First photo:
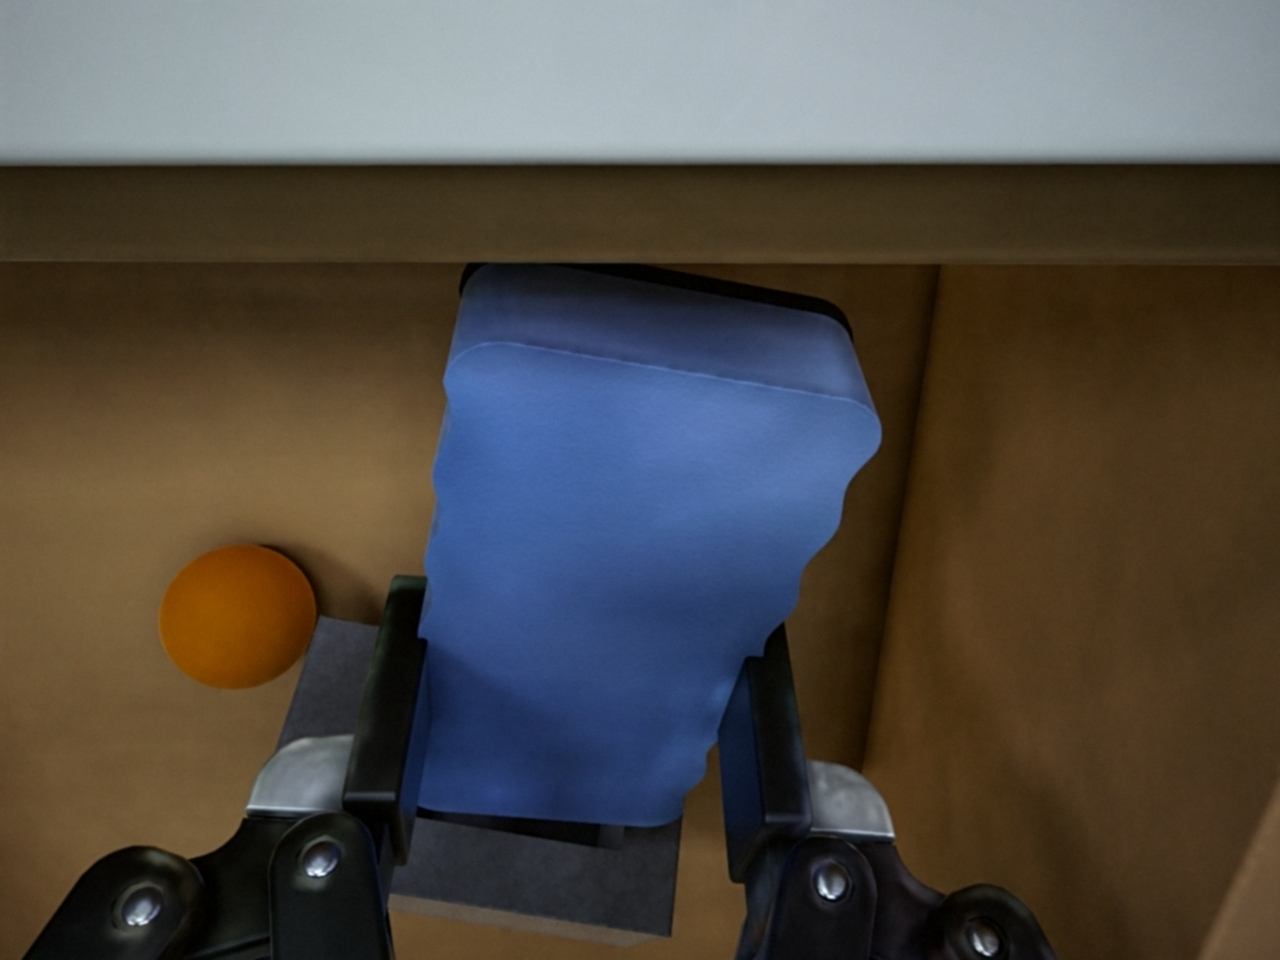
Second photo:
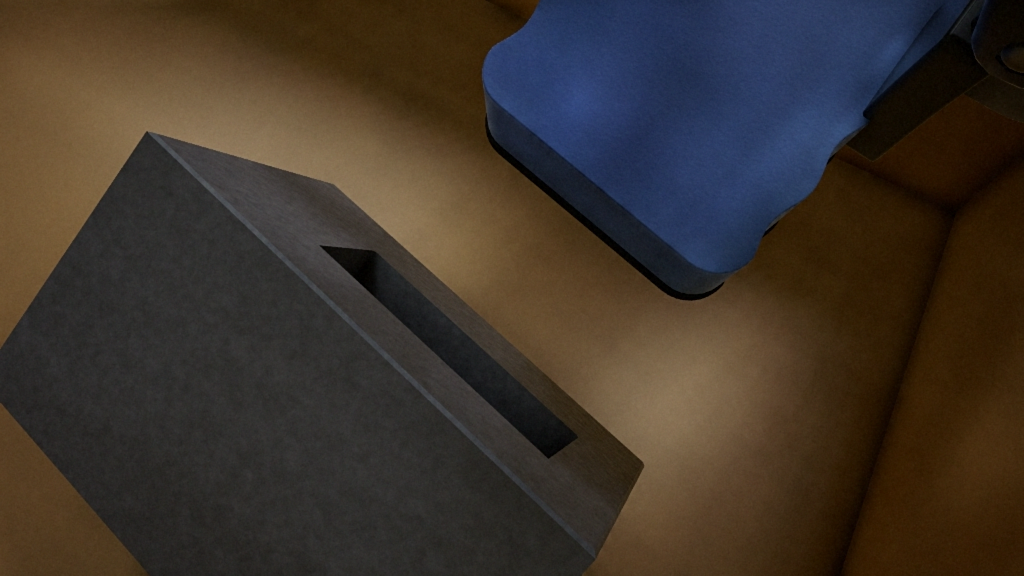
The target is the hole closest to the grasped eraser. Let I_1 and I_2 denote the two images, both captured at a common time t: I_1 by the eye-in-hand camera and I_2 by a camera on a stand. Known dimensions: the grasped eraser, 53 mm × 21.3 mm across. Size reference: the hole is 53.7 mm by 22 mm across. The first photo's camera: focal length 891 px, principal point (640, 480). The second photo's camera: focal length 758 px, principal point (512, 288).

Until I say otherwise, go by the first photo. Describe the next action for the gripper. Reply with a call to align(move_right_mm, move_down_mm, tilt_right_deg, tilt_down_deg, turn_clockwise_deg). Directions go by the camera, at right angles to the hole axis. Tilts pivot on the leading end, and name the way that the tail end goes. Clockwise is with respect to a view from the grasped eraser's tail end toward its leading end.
align(-2.9, -3.7, -1, 17, 5)
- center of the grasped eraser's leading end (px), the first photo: (544, 769)
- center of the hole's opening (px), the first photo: (516, 782)
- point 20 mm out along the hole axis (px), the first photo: (524, 763)
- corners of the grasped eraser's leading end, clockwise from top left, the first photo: (433, 710), (656, 732), (661, 830), (417, 811)
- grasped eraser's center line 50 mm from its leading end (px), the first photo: (591, 612)
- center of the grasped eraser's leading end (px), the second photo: (582, 204)
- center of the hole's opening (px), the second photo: (452, 343)
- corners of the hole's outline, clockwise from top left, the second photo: (316, 242), (374, 250), (578, 436), (551, 461)
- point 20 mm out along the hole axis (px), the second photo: (522, 255)
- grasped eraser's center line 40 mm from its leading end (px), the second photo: (735, 34)
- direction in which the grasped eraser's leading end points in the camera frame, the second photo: [-0.66, 0.74, -0.12]
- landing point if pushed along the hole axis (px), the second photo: (459, 357)
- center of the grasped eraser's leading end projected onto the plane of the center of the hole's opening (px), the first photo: (527, 799)
